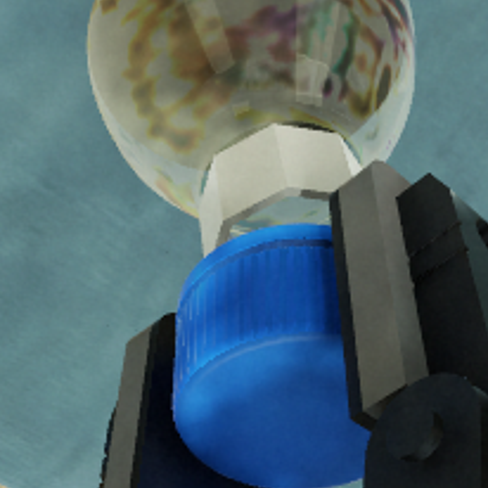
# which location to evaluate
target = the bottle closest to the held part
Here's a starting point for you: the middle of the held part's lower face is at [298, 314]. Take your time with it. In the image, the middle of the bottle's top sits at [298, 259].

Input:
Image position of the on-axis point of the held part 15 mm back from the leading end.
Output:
[302, 403]

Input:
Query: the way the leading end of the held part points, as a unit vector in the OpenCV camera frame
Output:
[0.01, -0.43, 0.90]

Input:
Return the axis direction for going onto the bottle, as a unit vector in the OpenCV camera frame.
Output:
[-0.11, -0.44, 0.89]

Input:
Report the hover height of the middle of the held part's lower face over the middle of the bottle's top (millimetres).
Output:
11.0 mm

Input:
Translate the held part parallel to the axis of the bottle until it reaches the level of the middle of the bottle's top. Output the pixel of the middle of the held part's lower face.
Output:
[286, 258]

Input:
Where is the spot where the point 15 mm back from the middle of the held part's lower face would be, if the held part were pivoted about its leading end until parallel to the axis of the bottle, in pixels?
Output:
[317, 403]

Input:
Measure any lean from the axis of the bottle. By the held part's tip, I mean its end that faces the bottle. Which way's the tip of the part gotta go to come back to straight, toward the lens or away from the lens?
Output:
Toward

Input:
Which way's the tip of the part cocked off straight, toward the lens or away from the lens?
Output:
Away

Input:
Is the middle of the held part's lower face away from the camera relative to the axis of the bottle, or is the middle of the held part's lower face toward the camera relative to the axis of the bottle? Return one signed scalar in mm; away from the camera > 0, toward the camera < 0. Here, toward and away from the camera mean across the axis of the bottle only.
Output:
-0.6

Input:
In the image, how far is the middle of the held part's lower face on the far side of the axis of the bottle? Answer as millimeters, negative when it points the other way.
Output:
-0.6

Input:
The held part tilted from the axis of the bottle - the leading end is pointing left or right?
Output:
right

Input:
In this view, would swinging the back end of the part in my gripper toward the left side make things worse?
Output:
Yes

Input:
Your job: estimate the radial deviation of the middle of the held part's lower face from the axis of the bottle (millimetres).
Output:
1.6 mm
